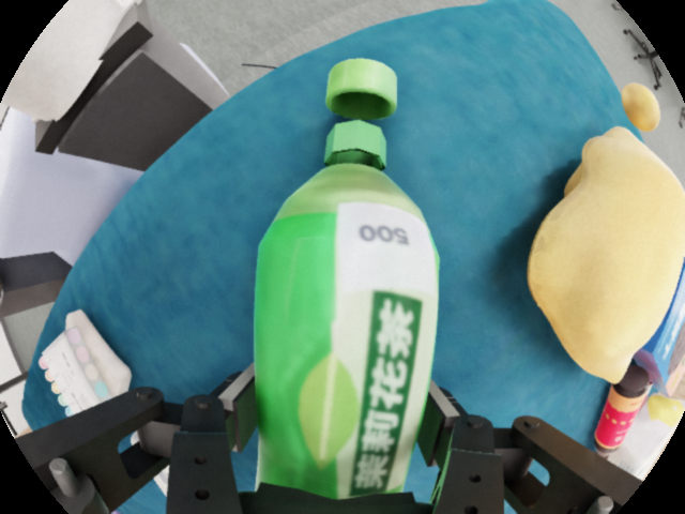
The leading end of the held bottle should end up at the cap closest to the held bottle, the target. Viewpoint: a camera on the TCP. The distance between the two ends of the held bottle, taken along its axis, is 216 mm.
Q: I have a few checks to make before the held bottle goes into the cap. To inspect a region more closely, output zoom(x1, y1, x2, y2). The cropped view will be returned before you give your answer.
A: zoom(240, 50, 550, 360)
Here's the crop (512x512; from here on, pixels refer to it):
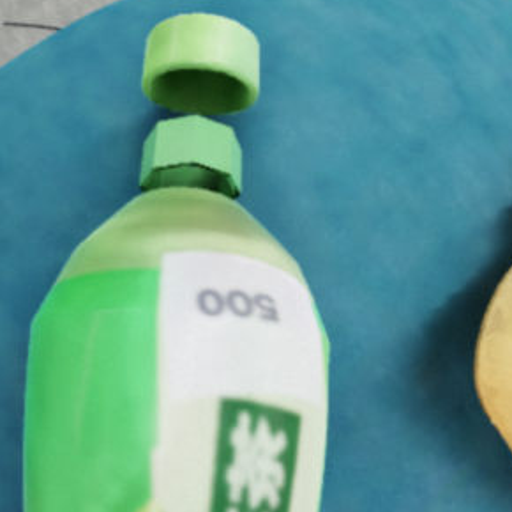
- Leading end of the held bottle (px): [192, 144]
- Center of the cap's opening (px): [199, 93]
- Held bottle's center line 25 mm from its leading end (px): [187, 227]
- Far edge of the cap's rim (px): [197, 114]
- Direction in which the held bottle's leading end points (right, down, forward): [0.08, -0.98, 0.16]
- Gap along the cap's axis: 13.1 mm
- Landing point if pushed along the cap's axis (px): [196, 102]
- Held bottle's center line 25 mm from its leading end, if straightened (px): [184, 235]
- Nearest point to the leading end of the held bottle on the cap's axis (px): [195, 137]
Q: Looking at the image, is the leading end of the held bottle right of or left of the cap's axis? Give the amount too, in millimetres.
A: 0.6 mm left
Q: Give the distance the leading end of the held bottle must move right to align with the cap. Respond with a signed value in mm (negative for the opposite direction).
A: 0.6
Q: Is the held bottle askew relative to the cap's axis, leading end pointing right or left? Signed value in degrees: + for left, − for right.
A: 1
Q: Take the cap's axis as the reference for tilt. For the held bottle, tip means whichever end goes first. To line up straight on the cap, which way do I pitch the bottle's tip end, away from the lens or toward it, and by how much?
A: Toward the lens, 15°
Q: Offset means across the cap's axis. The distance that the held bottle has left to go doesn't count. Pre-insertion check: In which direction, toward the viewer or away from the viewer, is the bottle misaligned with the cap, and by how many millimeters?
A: Away from the viewer, 5.7 mm
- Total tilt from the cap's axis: 15°
